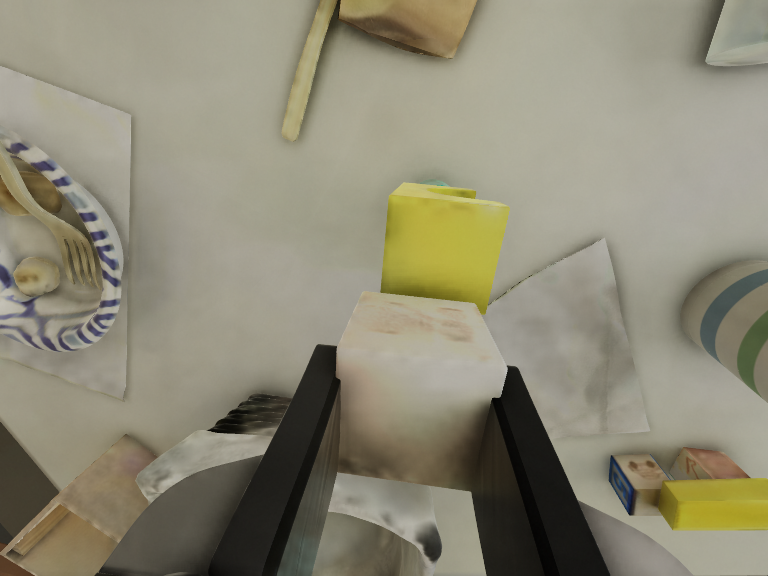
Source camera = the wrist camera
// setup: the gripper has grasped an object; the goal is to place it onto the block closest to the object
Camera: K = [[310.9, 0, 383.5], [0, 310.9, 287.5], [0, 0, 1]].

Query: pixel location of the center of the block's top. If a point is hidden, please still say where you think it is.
[439, 258]

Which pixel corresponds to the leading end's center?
[412, 346]

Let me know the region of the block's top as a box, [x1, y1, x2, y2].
[378, 193, 511, 316]

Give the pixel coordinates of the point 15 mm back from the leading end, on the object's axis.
[411, 380]

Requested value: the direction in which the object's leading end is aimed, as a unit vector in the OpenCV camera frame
[0.09, -0.33, 0.94]

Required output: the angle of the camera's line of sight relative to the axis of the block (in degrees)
16

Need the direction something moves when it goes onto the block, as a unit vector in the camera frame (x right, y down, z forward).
[0.11, -0.36, 0.92]

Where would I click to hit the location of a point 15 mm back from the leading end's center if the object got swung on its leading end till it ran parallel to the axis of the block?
[410, 382]

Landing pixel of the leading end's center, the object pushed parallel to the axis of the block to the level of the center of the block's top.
[413, 331]

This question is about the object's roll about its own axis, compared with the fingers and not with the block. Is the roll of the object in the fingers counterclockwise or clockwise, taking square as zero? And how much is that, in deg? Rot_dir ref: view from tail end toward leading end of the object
1° clockwise

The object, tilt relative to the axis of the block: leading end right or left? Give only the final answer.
left

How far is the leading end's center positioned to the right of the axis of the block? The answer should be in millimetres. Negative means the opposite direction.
-8

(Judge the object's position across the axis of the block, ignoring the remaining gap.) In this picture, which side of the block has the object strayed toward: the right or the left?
It has strayed toward the left.

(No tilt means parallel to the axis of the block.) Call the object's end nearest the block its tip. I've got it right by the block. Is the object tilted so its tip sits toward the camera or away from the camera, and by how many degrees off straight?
Tip away from the camera, 2°

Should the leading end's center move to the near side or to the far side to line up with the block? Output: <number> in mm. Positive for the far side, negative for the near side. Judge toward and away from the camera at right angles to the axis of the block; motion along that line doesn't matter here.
-22

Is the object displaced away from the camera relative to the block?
Yes

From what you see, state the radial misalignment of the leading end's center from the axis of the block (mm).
23

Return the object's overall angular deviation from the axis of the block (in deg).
3
